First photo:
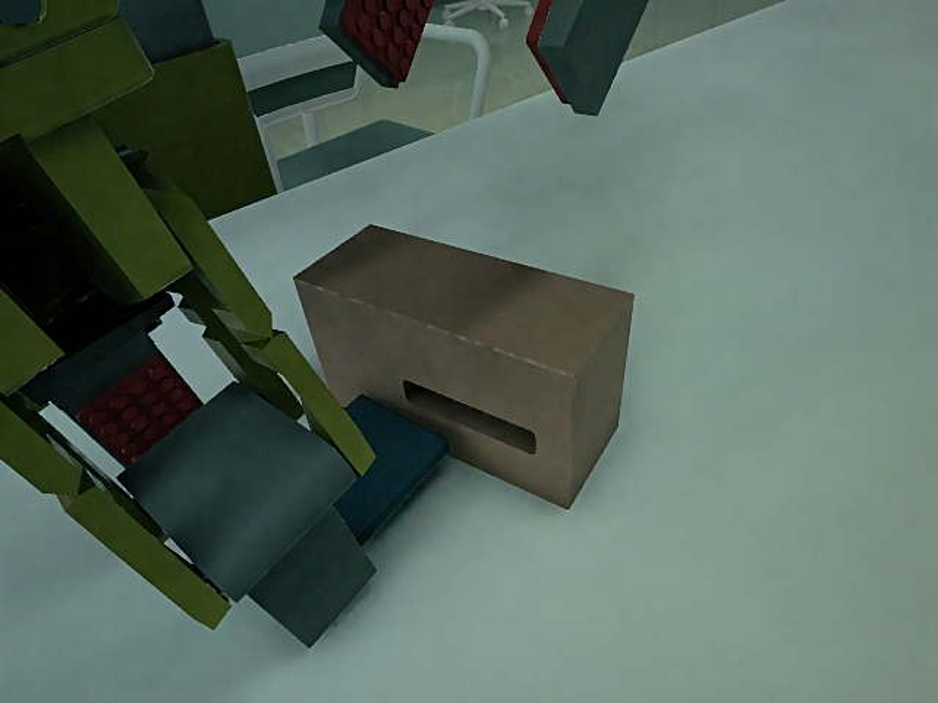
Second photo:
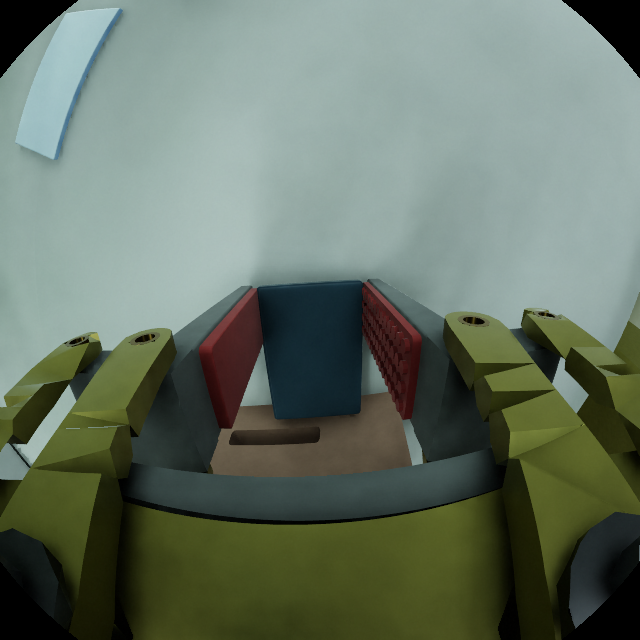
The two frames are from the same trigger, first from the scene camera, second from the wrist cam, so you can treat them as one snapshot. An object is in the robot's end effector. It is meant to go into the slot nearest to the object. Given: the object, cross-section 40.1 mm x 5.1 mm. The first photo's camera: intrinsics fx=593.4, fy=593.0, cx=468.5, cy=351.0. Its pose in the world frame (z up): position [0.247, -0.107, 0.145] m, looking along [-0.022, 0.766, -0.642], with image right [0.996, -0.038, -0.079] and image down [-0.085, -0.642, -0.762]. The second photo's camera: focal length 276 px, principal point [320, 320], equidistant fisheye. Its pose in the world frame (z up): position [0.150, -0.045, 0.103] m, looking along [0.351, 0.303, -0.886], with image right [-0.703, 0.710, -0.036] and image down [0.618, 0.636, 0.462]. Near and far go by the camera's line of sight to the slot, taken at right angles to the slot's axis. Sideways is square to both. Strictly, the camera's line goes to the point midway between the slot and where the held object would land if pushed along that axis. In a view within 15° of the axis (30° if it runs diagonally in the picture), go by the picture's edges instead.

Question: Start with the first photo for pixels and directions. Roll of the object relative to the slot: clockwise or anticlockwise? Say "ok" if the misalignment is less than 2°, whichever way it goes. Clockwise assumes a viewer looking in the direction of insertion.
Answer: Anticlockwise
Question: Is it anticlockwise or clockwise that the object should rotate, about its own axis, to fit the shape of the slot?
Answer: Clockwise
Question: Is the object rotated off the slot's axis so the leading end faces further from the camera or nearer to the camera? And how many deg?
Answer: Nearer, 10°
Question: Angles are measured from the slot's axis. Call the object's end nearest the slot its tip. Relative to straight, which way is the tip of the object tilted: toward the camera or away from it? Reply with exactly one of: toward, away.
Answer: toward
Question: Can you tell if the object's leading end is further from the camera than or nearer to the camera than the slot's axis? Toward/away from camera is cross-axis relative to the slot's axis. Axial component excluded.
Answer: Further
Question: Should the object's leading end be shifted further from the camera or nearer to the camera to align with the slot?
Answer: Nearer
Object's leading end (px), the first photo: [404, 418]
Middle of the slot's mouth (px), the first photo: [466, 415]
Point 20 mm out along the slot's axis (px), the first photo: [425, 464]
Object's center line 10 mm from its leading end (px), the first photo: [381, 441]
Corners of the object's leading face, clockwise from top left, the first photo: [360, 391], [449, 438], [454, 449], [366, 401]
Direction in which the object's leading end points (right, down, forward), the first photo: [0.63, -0.62, 0.46]
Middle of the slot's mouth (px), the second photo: [272, 436]
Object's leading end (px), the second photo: [317, 415]
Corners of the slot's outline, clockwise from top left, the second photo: [232, 430], [320, 426], [319, 442], [227, 445]
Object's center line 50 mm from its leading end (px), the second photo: [311, 313]
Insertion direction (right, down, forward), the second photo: [0.18, 0.88, 0.45]
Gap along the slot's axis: 3 mm
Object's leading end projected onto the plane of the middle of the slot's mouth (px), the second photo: [318, 419]
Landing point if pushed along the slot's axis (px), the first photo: [410, 412]
